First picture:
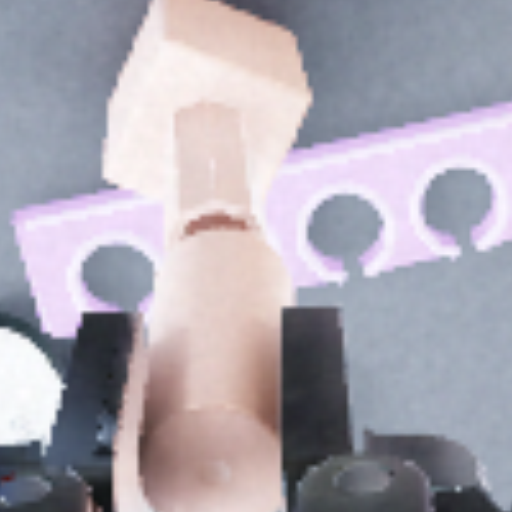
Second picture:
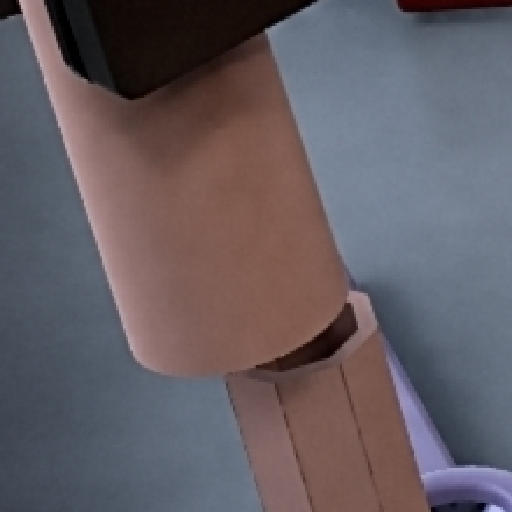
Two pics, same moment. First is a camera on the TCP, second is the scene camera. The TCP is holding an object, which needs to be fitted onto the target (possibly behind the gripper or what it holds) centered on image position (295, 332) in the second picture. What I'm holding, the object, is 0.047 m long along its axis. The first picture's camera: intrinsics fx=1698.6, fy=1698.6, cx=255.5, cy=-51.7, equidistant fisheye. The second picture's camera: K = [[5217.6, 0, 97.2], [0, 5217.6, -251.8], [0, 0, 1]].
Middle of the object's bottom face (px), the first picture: (223, 291)
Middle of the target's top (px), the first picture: (216, 247)
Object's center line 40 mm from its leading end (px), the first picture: (215, 441)
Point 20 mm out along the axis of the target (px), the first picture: (222, 311)
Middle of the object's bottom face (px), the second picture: (239, 314)
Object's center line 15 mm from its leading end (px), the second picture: (186, 151)
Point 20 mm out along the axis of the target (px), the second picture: (233, 121)
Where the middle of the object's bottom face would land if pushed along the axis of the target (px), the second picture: (253, 360)
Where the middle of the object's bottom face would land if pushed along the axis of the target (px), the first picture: (222, 277)
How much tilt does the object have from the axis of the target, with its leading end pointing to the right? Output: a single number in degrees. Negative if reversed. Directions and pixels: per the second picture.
+1
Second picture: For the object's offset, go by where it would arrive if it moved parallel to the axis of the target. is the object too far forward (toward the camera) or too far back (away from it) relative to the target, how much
too far forward, 2.3 mm
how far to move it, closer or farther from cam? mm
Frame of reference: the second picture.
farther, 2.3 mm
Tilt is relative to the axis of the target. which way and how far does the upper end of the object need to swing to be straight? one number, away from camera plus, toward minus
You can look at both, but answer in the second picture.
-3°
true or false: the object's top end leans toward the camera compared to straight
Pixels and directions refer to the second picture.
false
